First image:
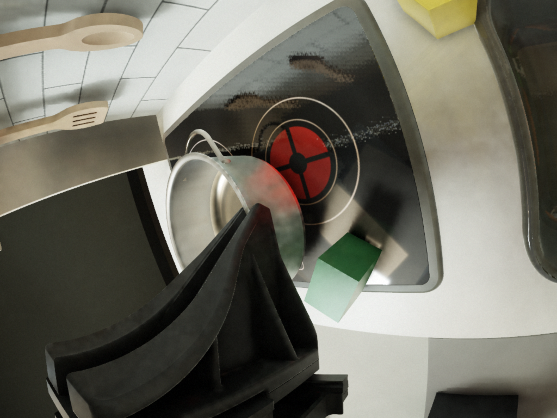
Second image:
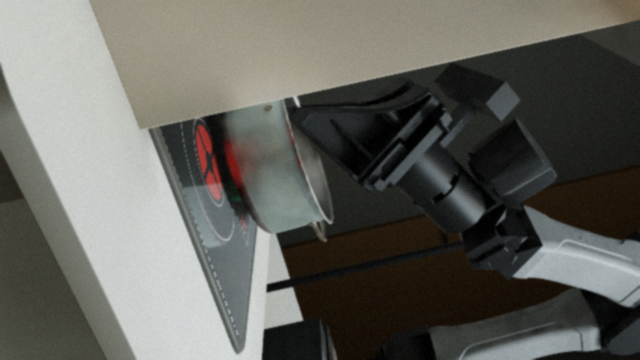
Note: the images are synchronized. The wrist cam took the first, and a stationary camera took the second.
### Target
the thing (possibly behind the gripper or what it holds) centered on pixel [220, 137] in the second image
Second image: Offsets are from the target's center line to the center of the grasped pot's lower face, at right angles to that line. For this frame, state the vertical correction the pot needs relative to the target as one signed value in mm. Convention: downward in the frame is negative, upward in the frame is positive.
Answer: +27.7 mm

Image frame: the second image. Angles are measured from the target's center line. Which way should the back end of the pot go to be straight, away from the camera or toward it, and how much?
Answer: Away from the camera, 2.5 degrees.

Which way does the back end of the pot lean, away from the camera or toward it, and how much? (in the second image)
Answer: Toward the camera, 2.5 degrees.

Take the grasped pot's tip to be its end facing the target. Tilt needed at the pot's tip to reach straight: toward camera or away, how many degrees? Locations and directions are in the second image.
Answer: Toward, 2.5°

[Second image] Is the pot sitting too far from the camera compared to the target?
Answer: Yes

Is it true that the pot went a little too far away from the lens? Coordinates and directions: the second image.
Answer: Yes

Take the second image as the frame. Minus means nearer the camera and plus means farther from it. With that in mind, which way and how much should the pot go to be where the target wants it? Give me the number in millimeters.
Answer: -16.0 mm

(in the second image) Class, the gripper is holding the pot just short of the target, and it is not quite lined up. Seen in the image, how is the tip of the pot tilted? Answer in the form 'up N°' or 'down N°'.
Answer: down 4.6°

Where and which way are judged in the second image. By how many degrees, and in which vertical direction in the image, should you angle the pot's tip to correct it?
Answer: 4.6° up
